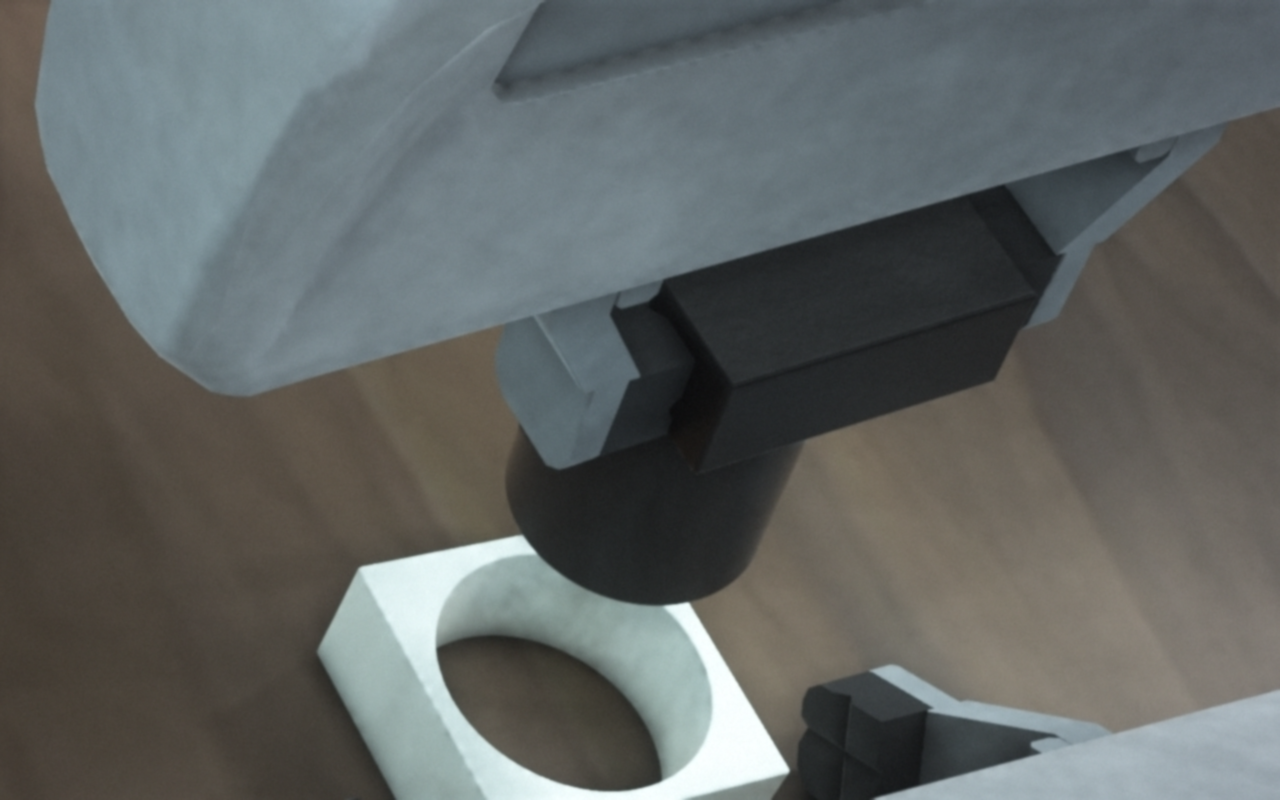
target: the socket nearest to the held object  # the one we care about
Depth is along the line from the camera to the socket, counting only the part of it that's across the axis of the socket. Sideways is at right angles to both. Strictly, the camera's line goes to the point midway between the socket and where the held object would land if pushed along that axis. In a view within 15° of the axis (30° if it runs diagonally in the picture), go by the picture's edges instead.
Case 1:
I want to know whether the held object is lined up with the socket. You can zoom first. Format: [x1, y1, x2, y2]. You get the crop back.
[210, 20, 990, 800]
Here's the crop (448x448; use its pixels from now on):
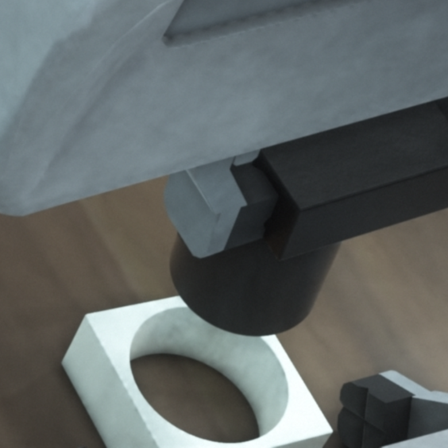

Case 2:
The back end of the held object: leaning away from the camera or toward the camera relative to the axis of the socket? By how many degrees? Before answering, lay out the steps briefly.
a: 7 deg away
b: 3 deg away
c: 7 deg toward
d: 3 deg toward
Lower end at x=243, y=274
30 mm back along its center line: x=275, y=194
If it were straight, that would be at x=291, y=191
The difference has a component of 10.0 px toward the camera
At about 2.95 px/mm, that's 10.0 / 2.95 = 3.4 mm
Its back end leans asin(3.4 / 30) = 7° that way, so its lower end points away from the camera
So: c

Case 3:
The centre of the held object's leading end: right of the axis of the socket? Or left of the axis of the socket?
left

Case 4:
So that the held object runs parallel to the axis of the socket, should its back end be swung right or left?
right

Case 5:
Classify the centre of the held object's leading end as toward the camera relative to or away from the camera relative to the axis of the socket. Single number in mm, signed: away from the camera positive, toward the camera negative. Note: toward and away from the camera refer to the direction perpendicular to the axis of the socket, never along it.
3.9

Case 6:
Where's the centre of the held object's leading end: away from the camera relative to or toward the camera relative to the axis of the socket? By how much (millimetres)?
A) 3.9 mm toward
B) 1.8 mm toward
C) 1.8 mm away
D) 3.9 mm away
D

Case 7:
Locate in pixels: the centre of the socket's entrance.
x=209, y=373

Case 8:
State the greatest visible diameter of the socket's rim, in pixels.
169 px

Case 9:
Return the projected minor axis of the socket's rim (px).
122 px

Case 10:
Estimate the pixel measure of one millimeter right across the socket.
4.1

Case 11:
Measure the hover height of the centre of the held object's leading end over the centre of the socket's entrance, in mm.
30.5 mm

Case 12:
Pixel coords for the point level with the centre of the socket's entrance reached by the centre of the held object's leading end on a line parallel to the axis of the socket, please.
x=198, y=353
